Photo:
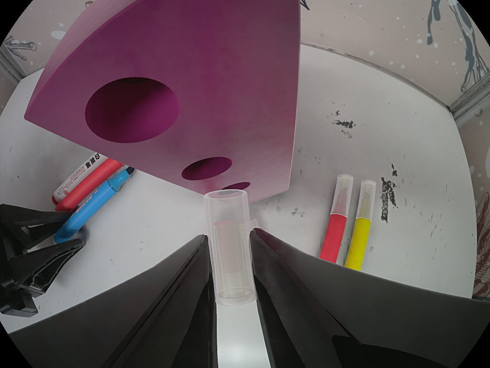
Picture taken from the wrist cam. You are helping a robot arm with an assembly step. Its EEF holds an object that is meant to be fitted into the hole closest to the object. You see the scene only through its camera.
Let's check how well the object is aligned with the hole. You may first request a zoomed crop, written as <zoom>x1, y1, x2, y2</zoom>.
<zoom>130, 100, 350, 320</zoom>
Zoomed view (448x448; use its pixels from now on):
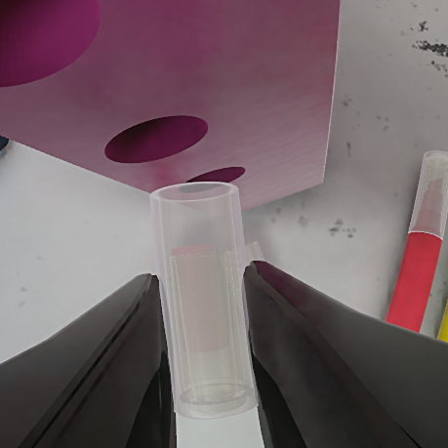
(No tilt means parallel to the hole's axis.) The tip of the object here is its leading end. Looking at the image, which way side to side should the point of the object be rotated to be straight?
Left
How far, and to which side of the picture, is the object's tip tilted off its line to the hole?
11.3° to the right
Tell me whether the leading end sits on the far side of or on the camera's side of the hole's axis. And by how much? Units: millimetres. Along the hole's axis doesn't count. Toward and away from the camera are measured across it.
Far side, 9 mm
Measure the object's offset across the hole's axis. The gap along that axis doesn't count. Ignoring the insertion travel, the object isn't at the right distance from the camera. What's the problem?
It's too far from the camera.
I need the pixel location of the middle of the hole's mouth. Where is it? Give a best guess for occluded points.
[156, 141]
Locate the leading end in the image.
[194, 192]
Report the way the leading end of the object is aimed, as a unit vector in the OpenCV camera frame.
[-0.11, -0.96, 0.26]
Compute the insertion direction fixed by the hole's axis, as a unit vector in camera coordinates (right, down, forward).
[-0.30, -0.92, 0.25]
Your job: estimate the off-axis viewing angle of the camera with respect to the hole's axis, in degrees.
68.3 degrees
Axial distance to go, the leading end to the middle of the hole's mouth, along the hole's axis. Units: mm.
7 mm
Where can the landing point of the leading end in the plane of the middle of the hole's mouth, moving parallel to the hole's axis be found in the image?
[182, 153]
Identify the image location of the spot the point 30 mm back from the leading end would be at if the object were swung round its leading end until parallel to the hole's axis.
[247, 362]
